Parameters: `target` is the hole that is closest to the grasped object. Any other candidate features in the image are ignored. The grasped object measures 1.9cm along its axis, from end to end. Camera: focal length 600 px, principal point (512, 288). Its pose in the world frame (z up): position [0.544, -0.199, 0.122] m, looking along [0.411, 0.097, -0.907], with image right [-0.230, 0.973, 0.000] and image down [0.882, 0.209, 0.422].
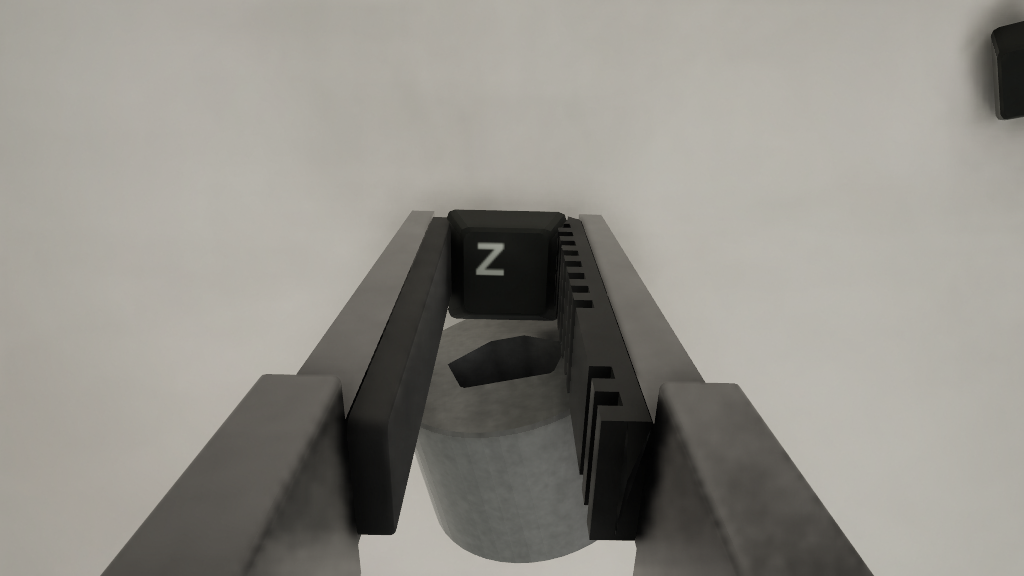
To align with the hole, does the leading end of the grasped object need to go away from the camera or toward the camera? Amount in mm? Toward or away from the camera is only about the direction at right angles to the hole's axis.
Toward, 6.3 mm
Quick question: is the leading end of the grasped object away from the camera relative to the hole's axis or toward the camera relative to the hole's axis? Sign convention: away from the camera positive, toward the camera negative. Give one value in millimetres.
6.3
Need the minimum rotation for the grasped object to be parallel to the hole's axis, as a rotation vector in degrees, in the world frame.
[-1, 2, 13]
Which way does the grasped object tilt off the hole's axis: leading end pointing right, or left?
Left
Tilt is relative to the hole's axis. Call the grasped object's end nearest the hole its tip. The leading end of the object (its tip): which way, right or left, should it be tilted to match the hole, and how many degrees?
Right, 13.0°
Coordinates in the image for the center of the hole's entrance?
(507, 358)
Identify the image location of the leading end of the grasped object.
(504, 323)
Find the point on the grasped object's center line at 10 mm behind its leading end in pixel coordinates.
(505, 265)
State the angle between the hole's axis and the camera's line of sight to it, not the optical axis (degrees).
59.2 deg
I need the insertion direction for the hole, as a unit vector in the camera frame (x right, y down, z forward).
[0.20, 0.89, 0.41]
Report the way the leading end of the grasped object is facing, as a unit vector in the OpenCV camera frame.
[-0.02, 0.92, 0.39]
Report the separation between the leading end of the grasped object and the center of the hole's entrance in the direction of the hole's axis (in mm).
2.8 mm
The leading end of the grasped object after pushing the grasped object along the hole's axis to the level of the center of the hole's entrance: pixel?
(507, 337)
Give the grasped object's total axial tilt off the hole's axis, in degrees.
13.0 deg
